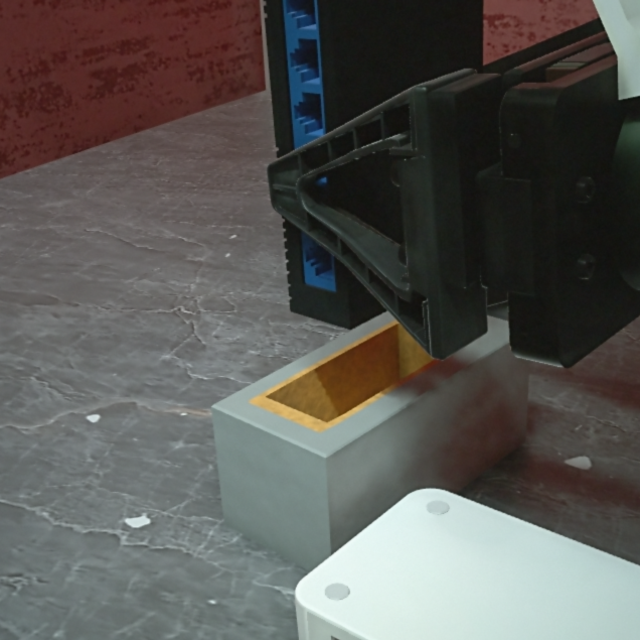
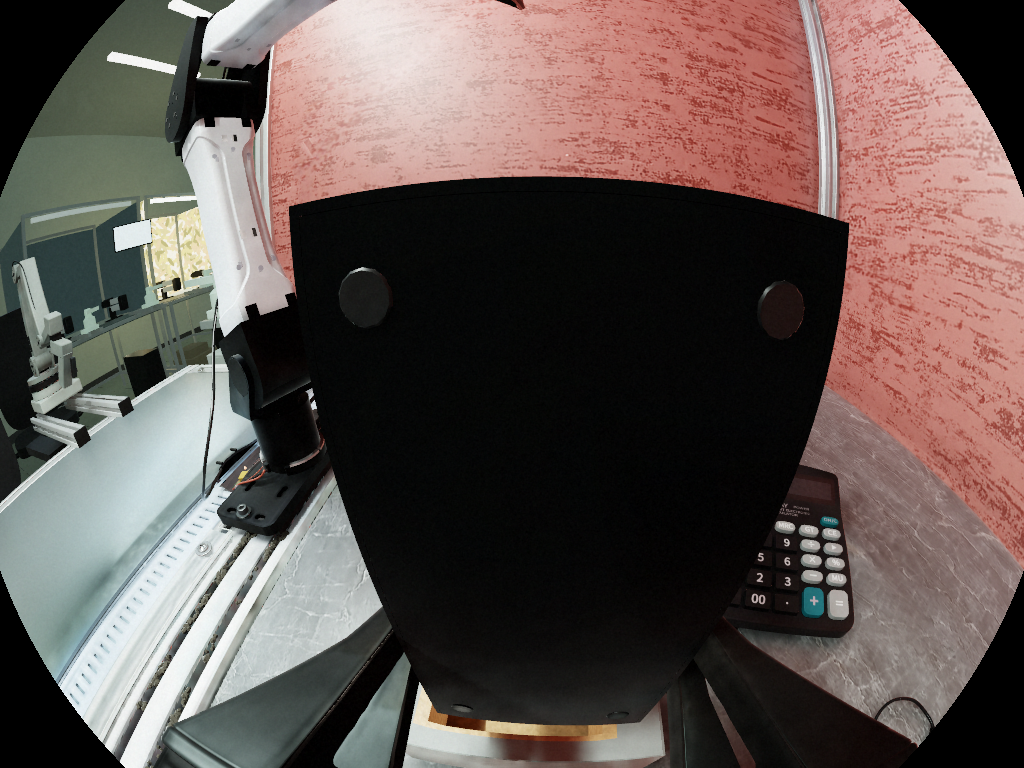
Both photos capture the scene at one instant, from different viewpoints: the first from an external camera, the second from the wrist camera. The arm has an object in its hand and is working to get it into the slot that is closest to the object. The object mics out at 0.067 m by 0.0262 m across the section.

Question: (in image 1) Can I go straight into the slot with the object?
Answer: Not yet. Move the object 8.2 mm to the left and 4.3 mm toward the viewer. Then push it straight in.
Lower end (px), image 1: [388, 284]
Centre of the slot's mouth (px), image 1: [365, 369]
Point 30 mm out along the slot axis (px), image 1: [363, 286]
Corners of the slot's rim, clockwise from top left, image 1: [264, 396], [397, 322], [461, 343], [328, 423]
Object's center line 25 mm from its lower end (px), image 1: [385, 210]
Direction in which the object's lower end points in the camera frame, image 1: [0.11, 0.88, 0.45]
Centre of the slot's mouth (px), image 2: [517, 704]
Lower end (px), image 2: [540, 692]
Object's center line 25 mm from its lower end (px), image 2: [544, 664]
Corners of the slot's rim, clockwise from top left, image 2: [440, 666], [600, 677], [602, 735], [427, 722]
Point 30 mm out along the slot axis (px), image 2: [516, 680]
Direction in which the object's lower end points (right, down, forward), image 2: [0.01, 0.92, 0.38]
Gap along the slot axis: 28.3 mm
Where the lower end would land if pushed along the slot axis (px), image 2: [537, 712]
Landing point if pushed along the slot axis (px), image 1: [390, 362]
